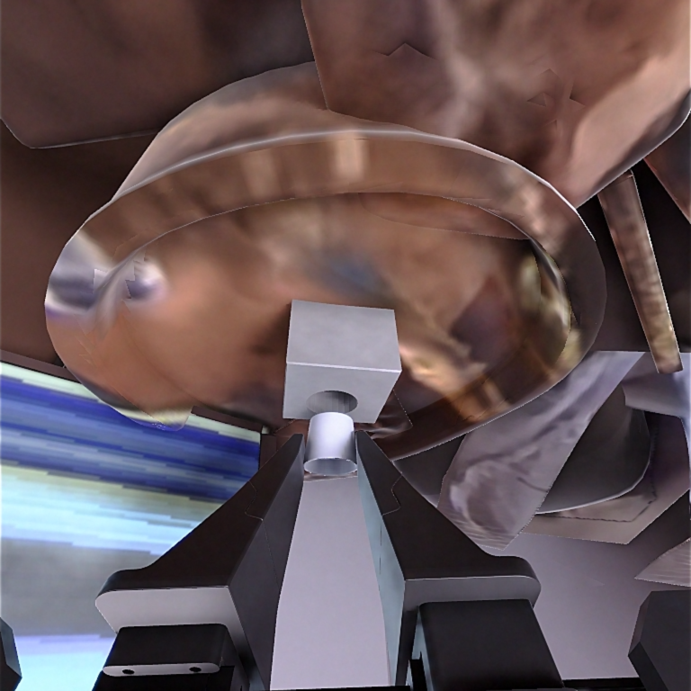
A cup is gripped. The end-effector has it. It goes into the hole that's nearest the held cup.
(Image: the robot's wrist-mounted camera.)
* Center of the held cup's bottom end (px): [331, 421]
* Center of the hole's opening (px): [331, 403]
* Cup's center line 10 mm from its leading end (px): [331, 444]
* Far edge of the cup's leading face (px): [331, 430]
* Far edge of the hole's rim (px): [331, 415]
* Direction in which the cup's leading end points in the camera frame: [0.00, -0.81, 0.59]
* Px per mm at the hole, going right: 2.4
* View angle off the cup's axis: 65 degrees
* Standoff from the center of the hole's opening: 6 mm
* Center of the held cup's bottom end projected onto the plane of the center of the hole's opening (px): [331, 408]

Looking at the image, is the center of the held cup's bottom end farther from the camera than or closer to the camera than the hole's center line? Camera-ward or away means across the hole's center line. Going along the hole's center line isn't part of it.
Farther

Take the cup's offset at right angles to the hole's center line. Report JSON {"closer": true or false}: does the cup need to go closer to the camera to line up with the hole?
{"closer": true}
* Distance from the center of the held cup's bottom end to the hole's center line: 4 mm
